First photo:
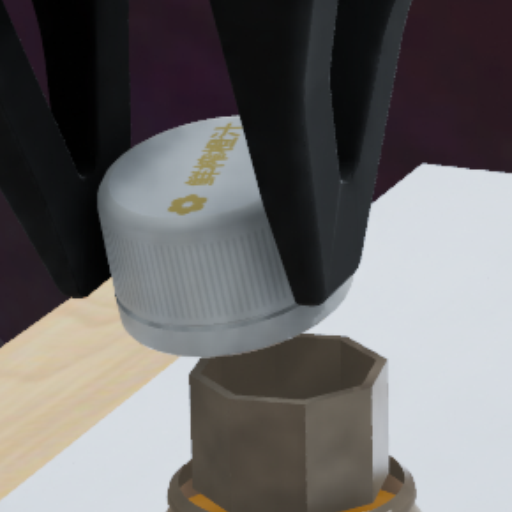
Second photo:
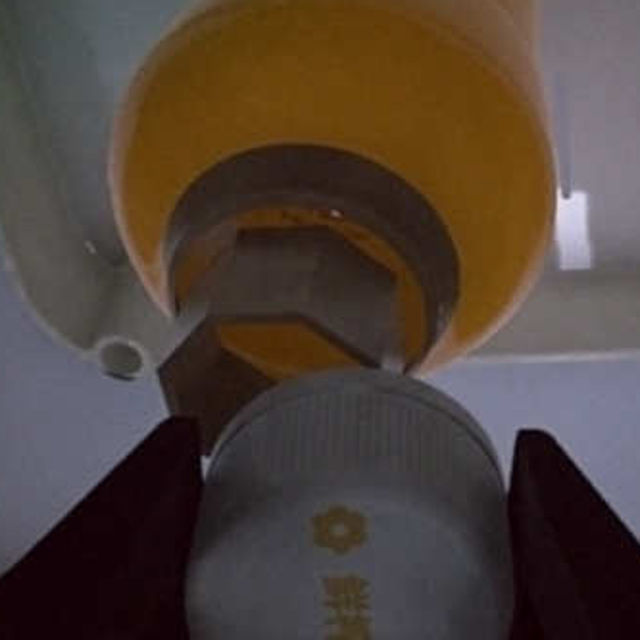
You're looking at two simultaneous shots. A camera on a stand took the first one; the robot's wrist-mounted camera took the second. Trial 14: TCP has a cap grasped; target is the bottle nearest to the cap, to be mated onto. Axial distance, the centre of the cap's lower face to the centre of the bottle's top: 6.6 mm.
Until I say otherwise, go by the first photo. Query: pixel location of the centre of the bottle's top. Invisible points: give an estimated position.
[288, 366]

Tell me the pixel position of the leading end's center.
[236, 294]

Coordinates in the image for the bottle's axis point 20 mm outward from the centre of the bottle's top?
[285, 220]

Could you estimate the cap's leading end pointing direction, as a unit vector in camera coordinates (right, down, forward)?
[0.21, 0.85, 0.48]

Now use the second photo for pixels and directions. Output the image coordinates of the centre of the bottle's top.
[275, 403]

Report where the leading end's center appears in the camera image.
[355, 497]

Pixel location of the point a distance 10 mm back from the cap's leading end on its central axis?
[352, 556]

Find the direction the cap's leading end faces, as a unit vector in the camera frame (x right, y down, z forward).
[-0.02, -0.42, 0.91]

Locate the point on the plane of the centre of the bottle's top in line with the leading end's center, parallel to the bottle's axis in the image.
[363, 452]

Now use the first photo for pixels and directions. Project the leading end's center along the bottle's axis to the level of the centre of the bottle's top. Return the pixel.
[238, 341]

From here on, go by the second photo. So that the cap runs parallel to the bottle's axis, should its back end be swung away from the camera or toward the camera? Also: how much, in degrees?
away, 13°

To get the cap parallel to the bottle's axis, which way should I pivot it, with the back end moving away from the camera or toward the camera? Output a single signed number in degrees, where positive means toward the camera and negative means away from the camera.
-13

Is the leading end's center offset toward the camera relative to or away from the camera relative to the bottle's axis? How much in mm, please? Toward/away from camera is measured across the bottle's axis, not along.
away, 4 mm

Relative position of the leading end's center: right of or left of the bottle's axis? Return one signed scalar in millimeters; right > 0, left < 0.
10

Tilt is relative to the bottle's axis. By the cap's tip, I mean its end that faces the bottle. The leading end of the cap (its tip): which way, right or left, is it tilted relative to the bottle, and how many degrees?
Left, 3°
